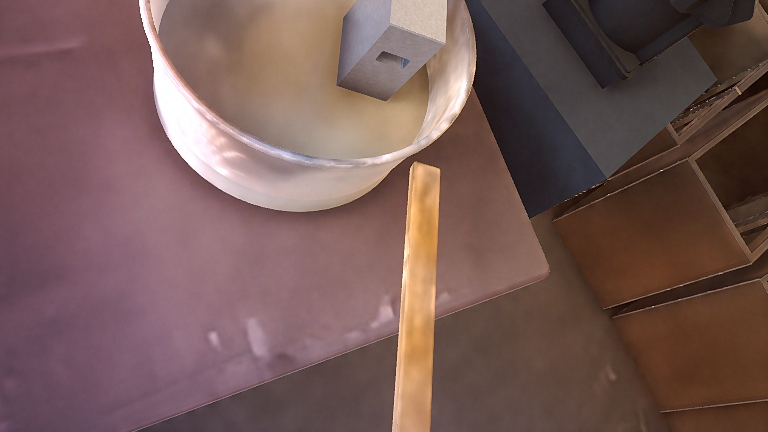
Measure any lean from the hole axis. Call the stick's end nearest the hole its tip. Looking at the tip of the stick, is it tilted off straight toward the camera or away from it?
Away
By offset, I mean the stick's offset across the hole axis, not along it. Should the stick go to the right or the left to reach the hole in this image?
The left
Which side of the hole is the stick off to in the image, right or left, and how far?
Right, 14.3 mm
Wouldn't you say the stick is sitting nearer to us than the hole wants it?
Yes
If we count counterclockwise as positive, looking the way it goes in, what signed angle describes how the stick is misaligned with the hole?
6°
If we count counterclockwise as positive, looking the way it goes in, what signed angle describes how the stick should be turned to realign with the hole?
-6°
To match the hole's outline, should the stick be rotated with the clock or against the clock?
with
